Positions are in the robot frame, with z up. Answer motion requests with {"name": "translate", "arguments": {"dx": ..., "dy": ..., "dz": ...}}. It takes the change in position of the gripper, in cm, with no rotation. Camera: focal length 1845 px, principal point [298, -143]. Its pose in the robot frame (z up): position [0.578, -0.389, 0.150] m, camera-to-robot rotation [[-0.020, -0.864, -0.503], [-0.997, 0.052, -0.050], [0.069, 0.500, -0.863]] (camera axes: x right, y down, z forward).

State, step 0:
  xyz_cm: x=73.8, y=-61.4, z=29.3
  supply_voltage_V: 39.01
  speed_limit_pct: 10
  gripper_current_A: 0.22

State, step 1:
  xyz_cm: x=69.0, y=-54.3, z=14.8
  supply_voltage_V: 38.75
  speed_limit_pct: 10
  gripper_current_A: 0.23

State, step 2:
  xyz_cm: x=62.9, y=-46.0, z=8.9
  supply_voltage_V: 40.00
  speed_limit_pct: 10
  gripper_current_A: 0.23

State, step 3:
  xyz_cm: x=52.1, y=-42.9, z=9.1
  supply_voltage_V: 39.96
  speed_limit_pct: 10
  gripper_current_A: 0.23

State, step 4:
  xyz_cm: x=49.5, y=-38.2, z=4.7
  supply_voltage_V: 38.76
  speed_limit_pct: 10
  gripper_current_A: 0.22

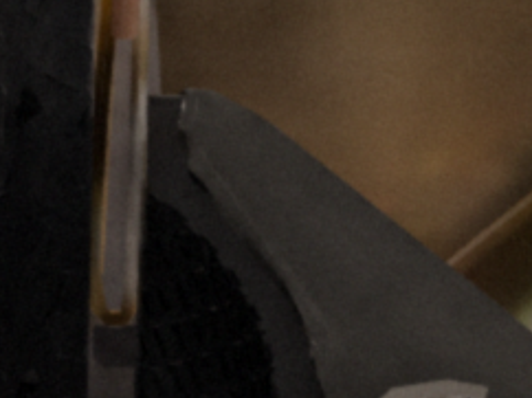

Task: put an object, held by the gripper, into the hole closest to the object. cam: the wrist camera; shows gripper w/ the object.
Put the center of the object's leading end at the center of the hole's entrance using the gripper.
{"name": "translate", "arguments": {"dx": 0.0, "dy": -0.2, "dz": 0.2}}
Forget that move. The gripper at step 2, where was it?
x=62.9, y=-46.0, z=8.9
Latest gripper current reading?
0.22 A
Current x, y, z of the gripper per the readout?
x=49.5, y=-38.2, z=4.7
